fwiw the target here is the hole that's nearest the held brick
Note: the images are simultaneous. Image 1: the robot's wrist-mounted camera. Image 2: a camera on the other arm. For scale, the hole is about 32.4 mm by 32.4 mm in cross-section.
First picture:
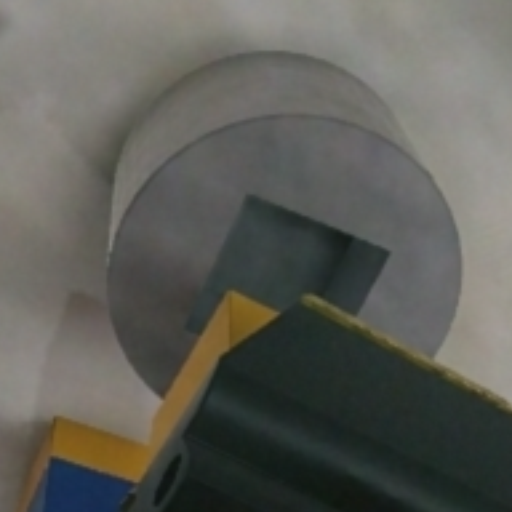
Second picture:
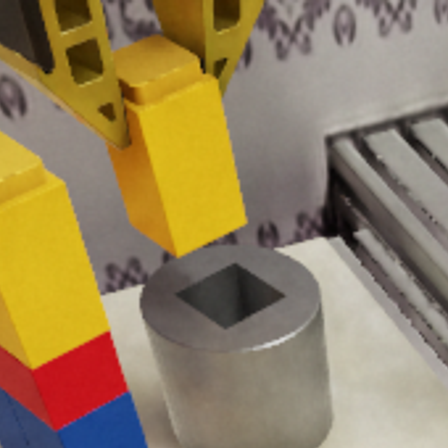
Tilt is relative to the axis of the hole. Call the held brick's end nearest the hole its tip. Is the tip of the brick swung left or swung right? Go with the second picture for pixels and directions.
It's swung right.
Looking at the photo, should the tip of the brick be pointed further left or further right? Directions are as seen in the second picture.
It should be pointed further left.
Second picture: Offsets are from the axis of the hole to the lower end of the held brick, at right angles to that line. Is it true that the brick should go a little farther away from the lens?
Yes
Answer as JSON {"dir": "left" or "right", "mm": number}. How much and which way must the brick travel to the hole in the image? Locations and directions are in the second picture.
{"dir": "right", "mm": 10.4}
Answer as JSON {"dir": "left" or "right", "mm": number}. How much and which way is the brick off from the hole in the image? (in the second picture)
{"dir": "left", "mm": 10.4}
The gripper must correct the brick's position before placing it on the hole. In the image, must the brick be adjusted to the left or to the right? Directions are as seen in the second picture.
To the right
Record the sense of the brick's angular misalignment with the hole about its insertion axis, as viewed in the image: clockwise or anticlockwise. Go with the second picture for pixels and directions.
clockwise
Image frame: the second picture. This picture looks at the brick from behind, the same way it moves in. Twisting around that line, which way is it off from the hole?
Clockwise.
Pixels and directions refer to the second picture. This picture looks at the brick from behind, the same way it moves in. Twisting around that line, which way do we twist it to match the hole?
Counterclockwise.
